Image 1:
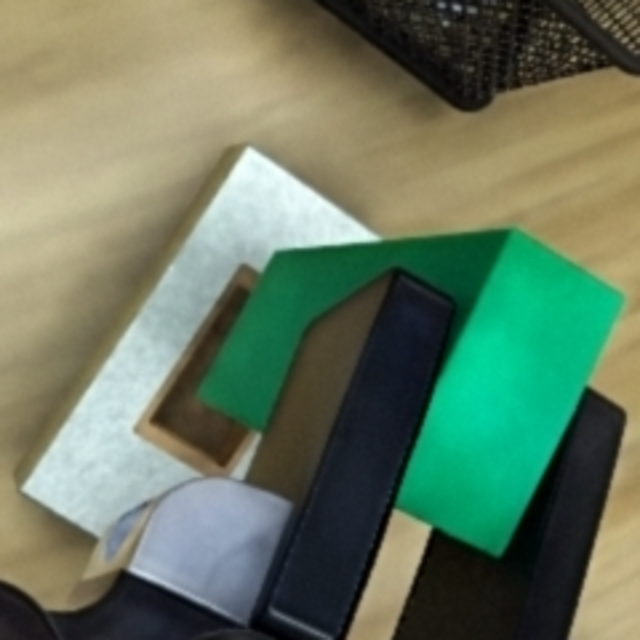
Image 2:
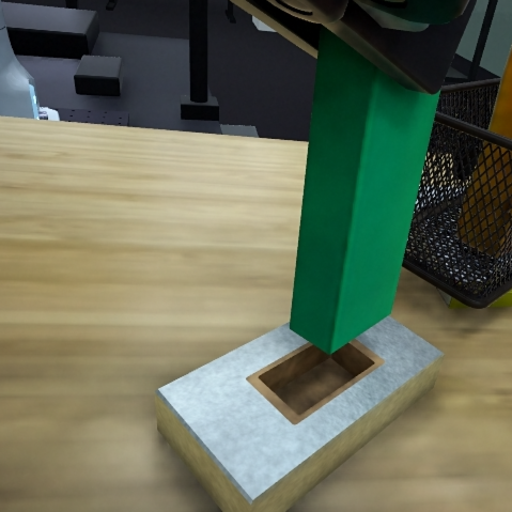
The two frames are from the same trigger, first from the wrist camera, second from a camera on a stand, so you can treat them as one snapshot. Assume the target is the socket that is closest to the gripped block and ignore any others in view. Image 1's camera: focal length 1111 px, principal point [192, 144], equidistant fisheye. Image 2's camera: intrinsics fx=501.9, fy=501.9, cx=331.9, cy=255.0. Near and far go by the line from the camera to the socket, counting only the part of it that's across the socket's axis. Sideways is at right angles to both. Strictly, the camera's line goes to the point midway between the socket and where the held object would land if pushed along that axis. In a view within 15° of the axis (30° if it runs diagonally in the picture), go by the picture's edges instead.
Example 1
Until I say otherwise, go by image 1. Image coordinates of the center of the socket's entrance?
[232, 375]
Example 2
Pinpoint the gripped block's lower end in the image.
[272, 342]
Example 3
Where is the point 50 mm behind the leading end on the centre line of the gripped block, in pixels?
[371, 363]
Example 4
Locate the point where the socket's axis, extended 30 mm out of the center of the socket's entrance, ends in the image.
[278, 403]
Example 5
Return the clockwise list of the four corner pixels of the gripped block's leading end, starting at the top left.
[274, 248], [346, 289], [268, 435], [194, 396]
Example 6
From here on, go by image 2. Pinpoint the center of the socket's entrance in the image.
[318, 369]
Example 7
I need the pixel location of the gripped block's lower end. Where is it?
[342, 321]
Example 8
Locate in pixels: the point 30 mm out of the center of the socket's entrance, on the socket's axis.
[332, 285]
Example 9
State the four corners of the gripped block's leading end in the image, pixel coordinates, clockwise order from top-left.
[288, 329], [352, 292], [391, 314], [329, 356]
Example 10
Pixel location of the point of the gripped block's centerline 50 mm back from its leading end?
[371, 151]
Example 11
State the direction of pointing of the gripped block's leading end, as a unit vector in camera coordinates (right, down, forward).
[-0.13, 0.87, 0.48]
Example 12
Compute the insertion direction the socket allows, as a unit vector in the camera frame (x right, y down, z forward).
[-0.14, 0.84, 0.53]
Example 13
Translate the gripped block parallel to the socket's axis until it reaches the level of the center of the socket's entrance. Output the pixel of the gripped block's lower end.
[335, 354]
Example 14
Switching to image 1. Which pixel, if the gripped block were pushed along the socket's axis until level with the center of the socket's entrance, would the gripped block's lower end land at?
[252, 334]
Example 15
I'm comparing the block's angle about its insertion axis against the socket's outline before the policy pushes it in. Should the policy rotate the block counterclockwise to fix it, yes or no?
No.
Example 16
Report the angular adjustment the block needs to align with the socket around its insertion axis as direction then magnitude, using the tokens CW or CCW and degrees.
CW 4
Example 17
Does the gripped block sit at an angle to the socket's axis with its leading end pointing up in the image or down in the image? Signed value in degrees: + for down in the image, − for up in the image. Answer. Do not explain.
3
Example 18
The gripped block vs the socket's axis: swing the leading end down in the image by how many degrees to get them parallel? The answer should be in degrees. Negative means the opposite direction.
-3
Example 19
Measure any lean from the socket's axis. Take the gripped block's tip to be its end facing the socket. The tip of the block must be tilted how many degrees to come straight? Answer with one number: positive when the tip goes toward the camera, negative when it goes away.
+3°
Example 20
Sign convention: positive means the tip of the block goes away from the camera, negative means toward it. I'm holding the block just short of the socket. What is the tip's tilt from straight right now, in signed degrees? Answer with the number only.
3
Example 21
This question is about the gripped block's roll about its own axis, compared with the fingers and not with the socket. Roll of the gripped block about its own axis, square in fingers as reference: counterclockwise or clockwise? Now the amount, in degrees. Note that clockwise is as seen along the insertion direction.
counterclockwise, 1°
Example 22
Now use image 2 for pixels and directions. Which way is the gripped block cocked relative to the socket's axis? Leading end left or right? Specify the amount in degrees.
right, 1°
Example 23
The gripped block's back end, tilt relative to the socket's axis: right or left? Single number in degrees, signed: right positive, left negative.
-1
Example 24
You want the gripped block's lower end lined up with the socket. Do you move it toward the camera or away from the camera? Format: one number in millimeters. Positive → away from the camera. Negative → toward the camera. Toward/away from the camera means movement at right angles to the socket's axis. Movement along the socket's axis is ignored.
-7
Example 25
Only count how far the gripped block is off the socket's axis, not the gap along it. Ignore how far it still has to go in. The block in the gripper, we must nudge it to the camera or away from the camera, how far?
To the camera, 7 mm.
